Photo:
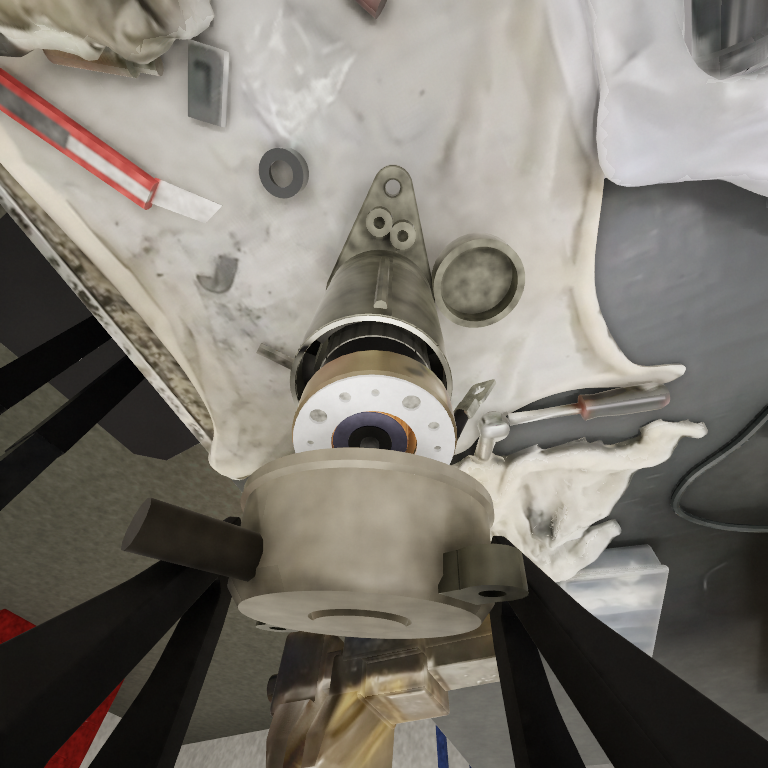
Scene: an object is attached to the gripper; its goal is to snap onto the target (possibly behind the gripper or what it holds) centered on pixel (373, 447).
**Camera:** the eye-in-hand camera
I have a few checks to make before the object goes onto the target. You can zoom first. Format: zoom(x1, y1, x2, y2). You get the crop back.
zoom(150, 280, 540, 670)
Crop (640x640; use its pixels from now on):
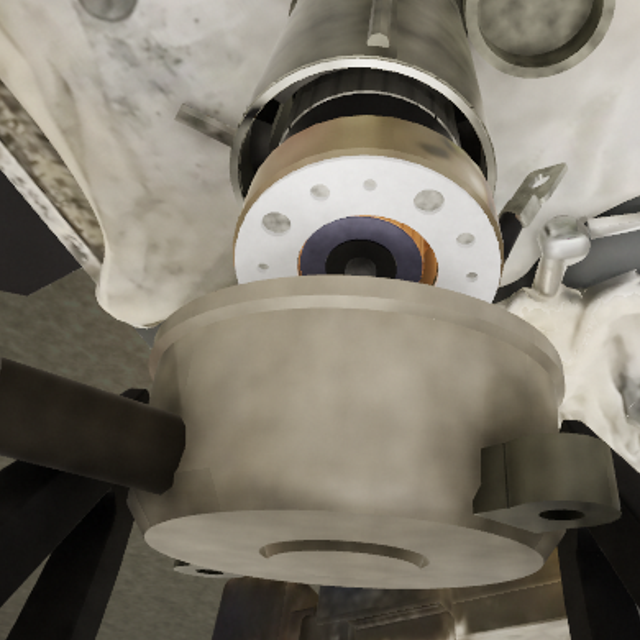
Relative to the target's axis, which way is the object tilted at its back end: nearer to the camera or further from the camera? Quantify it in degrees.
18° further
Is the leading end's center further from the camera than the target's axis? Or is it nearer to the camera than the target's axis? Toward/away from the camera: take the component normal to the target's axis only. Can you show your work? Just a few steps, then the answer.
Leading end at (357, 378), target at (367, 274)
Gap along the axis ≈ 20.7 mm
Pushed straight on, it lands at (364, 296)
Its miss has a component of 21.4 px further from the camera
Scale that way ≈ 3.82 px/mm
Offset = 21.4 / 3.82 = 5.6 mm
=> Further
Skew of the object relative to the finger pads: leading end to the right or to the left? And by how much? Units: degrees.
0°
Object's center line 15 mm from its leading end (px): (350, 470)
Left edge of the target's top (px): (233, 263)
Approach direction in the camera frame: [0.03, -0.53, 0.85]
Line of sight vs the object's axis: 68°
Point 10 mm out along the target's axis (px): (364, 311)
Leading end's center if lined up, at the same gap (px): (360, 356)
